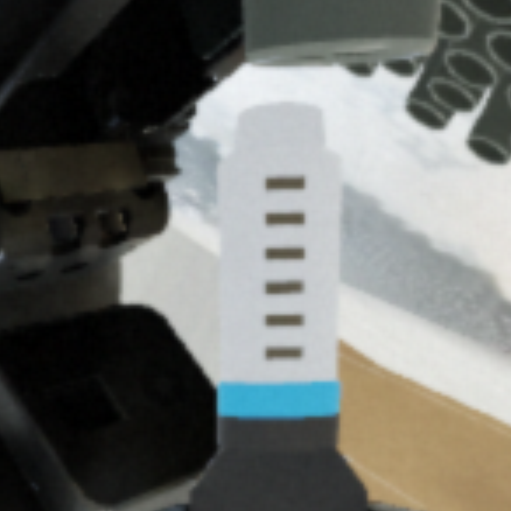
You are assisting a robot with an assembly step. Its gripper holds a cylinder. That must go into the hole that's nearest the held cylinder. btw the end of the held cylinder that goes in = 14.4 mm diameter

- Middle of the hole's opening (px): (339, 58)
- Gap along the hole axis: 5.2 mm

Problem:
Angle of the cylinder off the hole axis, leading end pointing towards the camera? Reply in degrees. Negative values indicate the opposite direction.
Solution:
-14

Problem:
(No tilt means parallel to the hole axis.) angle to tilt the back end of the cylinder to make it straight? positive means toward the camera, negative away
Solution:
-14°
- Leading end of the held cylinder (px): (280, 115)
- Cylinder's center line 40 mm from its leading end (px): (278, 459)
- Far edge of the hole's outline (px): (336, 65)
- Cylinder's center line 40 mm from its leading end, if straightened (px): (282, 441)
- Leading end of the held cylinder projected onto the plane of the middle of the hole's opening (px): (279, 62)
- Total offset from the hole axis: 6.6 mm
